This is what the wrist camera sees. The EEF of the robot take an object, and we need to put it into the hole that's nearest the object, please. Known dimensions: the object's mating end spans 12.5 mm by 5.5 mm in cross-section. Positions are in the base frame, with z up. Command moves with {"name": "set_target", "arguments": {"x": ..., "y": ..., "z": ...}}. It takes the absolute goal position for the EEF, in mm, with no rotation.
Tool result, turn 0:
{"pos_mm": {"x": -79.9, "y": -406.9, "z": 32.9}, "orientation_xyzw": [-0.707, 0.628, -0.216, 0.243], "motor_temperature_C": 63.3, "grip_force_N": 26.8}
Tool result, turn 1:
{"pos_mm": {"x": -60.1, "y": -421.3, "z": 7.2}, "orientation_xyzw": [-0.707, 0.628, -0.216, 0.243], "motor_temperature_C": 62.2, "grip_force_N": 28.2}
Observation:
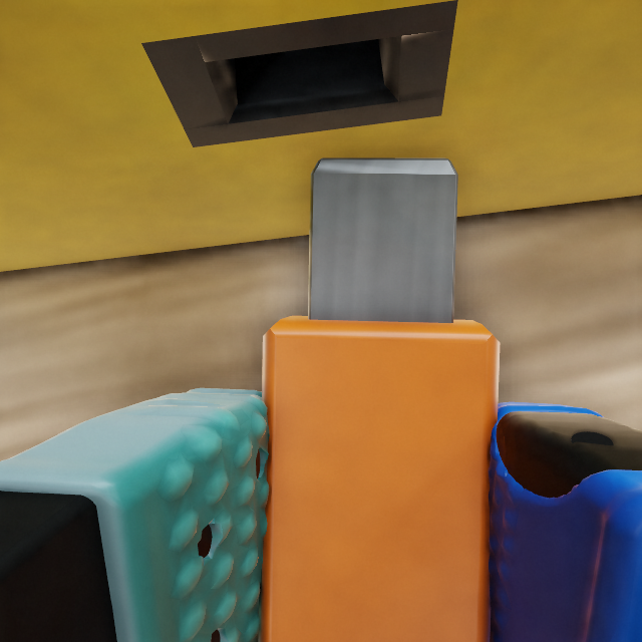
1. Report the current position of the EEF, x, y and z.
{"x": -60.1, "y": -421.3, "z": 7.2}
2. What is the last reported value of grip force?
28.2 N
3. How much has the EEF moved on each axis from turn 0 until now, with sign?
{"x": 19.8, "y": -14.4, "z": -25.7}
